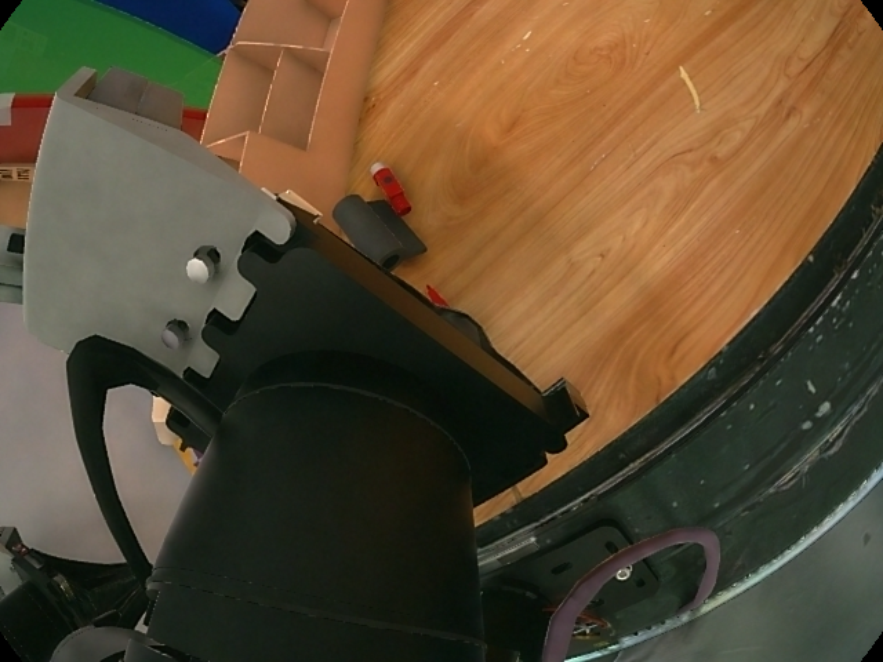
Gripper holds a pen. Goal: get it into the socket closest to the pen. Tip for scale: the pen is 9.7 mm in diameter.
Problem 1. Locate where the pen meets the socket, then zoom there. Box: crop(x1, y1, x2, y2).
crop(340, 170, 480, 310)
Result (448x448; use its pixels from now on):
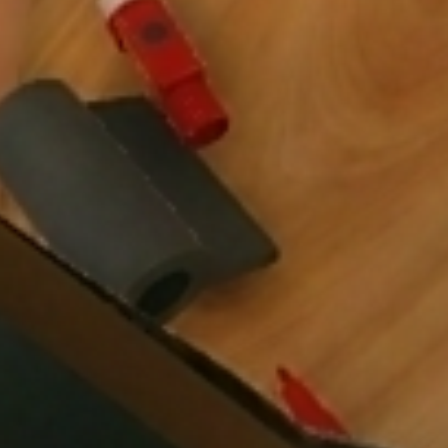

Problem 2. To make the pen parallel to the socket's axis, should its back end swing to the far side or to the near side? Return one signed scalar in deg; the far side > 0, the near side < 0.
15

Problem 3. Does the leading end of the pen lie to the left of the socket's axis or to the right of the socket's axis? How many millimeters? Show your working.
Leading end at (279, 367), socket at (163, 294)
Gap along the axis ≈ 23.7 mm
Pushed straight in, it lands at (199, 270)
Its miss has a component of 43.7 px right
Scale that way ≈ 5.67 px/mm
Offset = 43.7 / 5.67 = 7.7 mm
=> Right, 7.7 mm
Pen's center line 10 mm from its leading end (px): (305, 408)
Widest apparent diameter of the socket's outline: 68 px
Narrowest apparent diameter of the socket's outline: 29 px
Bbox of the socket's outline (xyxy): [134, 270, 191, 318]
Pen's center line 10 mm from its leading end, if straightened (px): (314, 410)
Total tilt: 16°
